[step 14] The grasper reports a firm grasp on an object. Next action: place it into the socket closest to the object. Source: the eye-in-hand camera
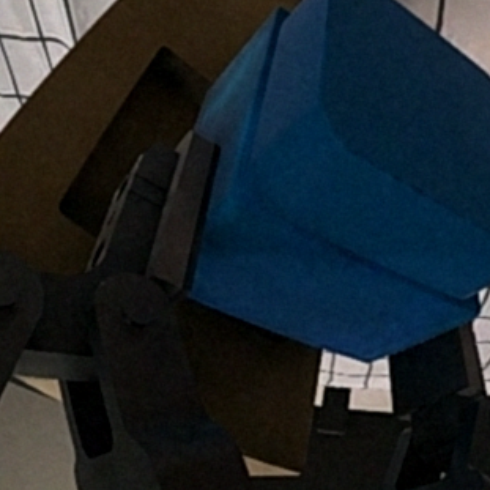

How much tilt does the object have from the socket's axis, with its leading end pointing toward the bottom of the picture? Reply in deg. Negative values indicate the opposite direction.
5
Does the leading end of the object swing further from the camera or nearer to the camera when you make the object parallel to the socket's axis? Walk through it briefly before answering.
If it were straight, the object would be seen about 47° from end-on
It's seen about 45° from end-on
Its tail end leans 47 - 45 = 2° nearer to the camera, so its leading end points further from the camera
Answer: Nearer
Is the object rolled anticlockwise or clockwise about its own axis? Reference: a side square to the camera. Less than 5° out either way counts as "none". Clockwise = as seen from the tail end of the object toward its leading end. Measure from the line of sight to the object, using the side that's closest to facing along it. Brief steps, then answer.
Across its leading end, its midline runs from (179, 169) to (372, 266)
Square to the camera, that would run from (213, 130) to (356, 314)
So it's rolled about 35° anticlockwise
Answer: Anticlockwise
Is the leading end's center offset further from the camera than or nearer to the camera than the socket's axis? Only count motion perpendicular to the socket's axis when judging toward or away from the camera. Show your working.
Leading end at (283, 223), socket at (216, 186)
Gap along the axis ≈ 10.3 mm
Pushed straight in, it lands at (260, 237)
Its miss has a component of 8.2 px further from the camera
Scale that way ≈ 2.58 px/mm
Offset = 8.2 / 2.58 = 3.2 mm
Answer: Further
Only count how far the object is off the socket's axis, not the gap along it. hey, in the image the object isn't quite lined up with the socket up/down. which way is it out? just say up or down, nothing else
down
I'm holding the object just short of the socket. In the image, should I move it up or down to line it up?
up
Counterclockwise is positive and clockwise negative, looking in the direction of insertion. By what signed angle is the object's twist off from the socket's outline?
+4°
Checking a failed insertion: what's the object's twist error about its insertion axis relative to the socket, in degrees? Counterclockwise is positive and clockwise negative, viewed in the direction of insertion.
4°
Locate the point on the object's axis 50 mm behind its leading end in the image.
(417, 118)
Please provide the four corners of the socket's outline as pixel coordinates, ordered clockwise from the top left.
(163, 43), (322, 167), (287, 348), (55, 209)
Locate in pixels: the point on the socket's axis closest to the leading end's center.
(237, 170)
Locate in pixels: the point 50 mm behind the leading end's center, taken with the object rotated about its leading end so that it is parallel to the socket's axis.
(431, 132)
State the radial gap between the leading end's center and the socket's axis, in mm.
18.8 mm
